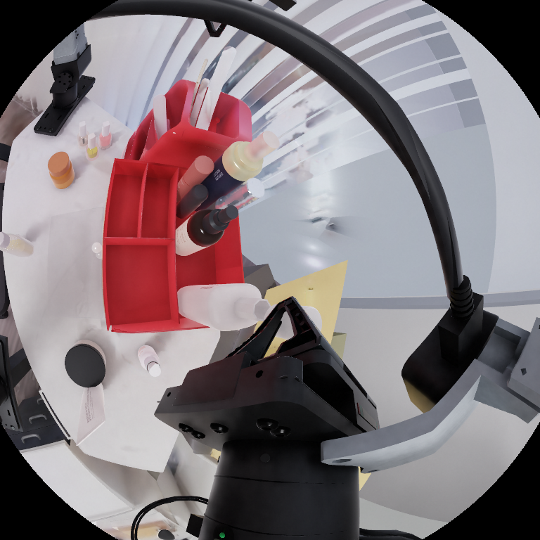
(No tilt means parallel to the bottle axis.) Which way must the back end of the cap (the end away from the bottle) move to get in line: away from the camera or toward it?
Away from the camera
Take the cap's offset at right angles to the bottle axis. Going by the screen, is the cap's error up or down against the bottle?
The error is down on the screen.
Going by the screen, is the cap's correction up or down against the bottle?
The correction is up on the screen.
